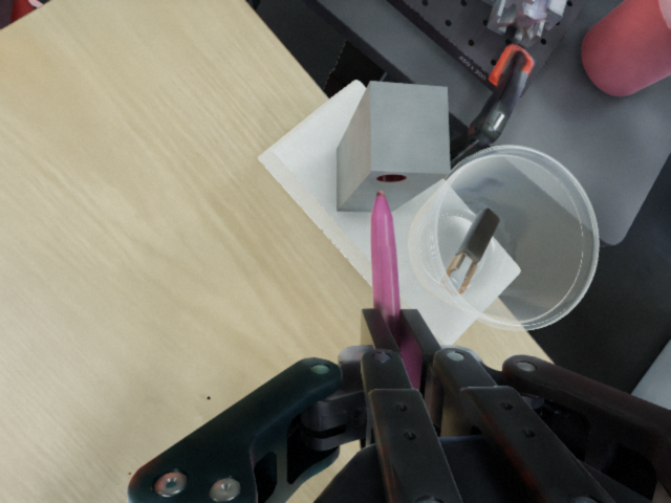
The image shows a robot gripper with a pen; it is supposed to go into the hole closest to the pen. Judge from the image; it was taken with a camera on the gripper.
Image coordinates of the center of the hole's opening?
[391, 178]
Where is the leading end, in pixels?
[380, 191]
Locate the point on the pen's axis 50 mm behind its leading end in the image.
[386, 299]
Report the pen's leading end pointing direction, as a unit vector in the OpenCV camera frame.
[-0.01, -0.93, 0.36]
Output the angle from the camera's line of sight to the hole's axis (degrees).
74°
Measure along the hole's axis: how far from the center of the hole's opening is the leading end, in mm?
5.7 mm
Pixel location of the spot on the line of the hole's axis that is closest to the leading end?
[391, 190]
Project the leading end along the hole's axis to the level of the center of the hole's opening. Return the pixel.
[379, 178]
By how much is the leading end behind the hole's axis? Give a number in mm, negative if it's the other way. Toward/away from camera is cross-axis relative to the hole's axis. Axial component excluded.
+0.2
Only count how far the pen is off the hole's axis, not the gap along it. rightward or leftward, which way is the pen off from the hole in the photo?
leftward
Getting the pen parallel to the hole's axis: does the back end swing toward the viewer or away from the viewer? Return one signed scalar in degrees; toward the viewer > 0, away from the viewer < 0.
-15
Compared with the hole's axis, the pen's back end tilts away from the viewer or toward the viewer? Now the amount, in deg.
Toward, 15°
